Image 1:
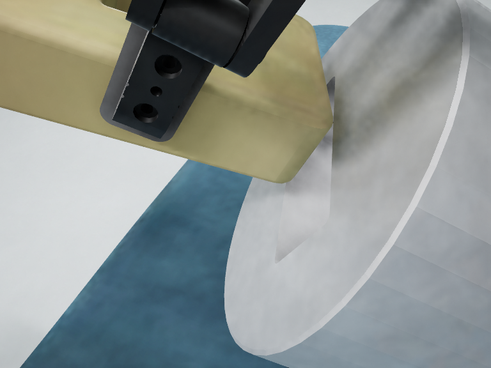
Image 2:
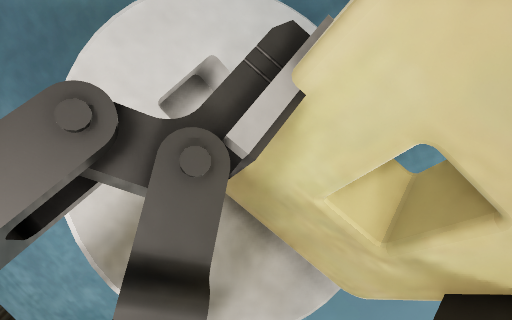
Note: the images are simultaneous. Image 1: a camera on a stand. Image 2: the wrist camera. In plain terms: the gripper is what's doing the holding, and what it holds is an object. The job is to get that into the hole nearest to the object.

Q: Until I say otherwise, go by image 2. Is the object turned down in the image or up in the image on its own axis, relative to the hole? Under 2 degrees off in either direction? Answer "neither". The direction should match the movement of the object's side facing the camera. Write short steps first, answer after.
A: Across its leading end, its midline runs from [234, 152] to [357, 258]
Matched to the hole, that would run from [236, 150] to [355, 261]
So it's rolled about 3° down in the image
=> Down
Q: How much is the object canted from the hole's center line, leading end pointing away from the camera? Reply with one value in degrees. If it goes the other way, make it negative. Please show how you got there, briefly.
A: Leading end at [297, 207]
50 mm back along its center line: [391, 171]
If it were straight, that would be at [403, 201]
The difference has a component of 2.8 px closer to the camera
At about 2.79 px/mm, that's 2.8 / 2.79 = 1.0 mm
Its back end leans asin(1.0 / 50) = 1° that way, so its leading end points farther from the camera
=> 1
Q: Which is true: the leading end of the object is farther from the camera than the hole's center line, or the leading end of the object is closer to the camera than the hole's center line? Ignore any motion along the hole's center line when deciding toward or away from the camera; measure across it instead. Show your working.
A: Image 2: leading end at [297, 207], hole at [253, 149]
Image 1: leading end at [307, 99], hole at [307, 160]
Let g be the gap along the axis, d the offset away from image 2's camera, and s the offset downward in image 2
s ≈ 24.6 mm
In image 2 it looks 7.7 mm out along the axis: 0.47 g + 0.87 d - 0.16 s = 7.7
In image 1 it looks 11.1 mm out along the axis: 0.94 g + 0.32 d + 0.09 s = 11.1
Solving: g = 6.0 mm, d = 10.1 mm
=> Farther
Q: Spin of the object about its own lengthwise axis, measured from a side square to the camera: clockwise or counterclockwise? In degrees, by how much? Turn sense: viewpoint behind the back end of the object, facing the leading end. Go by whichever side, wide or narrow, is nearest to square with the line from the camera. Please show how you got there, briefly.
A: Across its leading end, its midline runs from [234, 152] to [357, 258]
Square to the camera, that would run from [267, 131] to [328, 288]
So it's rolled about 33° counterclockwise
=> 33 degrees counterclockwise
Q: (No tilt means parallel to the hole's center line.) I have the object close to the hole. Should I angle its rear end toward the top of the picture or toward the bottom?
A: Bottom
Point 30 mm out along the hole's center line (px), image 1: [233, 123]
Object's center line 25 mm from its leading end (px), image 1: [247, 78]
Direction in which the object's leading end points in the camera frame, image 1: [0.93, 0.27, 0.26]
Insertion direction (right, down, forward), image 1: [0.88, 0.42, 0.23]
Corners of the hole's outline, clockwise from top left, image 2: [154, 102], [212, 52], [333, 188], [292, 245]
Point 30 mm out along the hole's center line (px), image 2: [295, 133]
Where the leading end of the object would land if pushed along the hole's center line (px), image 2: [288, 207]
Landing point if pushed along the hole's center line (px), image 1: [320, 106]
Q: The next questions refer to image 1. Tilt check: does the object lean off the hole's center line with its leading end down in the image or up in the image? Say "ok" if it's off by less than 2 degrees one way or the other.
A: Up
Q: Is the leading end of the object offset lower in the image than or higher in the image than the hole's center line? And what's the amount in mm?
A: 19.8 mm higher
